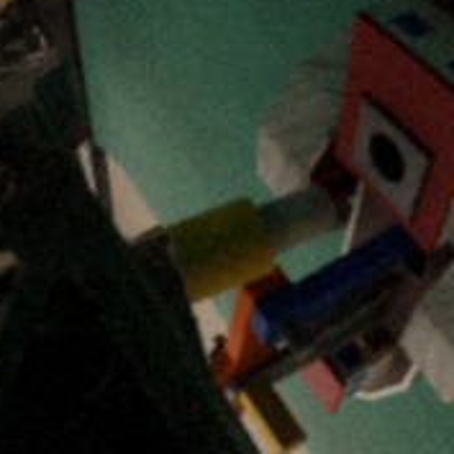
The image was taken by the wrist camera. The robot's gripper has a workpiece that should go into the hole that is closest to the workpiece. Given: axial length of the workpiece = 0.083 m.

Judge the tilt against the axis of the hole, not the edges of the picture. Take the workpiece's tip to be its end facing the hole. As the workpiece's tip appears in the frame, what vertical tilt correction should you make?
Tip tilted up
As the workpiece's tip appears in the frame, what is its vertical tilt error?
Tip tilted down
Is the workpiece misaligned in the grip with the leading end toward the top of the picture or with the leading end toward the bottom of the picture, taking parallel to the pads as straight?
up
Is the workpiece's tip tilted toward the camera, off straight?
Yes.
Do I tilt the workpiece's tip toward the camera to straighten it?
No.
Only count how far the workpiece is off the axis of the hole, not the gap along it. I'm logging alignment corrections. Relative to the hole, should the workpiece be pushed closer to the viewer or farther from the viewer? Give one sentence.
It should be pushed closer to the viewer.
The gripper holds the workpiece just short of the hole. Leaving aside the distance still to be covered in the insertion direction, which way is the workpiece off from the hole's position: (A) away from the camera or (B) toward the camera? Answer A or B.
A
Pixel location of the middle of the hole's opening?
(386, 158)
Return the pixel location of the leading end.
(326, 205)
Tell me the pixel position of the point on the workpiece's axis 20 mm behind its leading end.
(262, 232)
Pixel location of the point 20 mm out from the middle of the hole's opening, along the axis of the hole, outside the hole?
(330, 189)
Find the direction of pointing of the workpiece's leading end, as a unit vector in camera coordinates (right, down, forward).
[0.93, -0.36, -0.02]
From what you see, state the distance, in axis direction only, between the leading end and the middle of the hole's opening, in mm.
17.0 mm
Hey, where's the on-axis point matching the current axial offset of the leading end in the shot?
(339, 184)
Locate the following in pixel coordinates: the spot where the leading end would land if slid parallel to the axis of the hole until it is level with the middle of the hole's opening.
(372, 180)
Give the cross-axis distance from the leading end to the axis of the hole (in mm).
12.7 mm
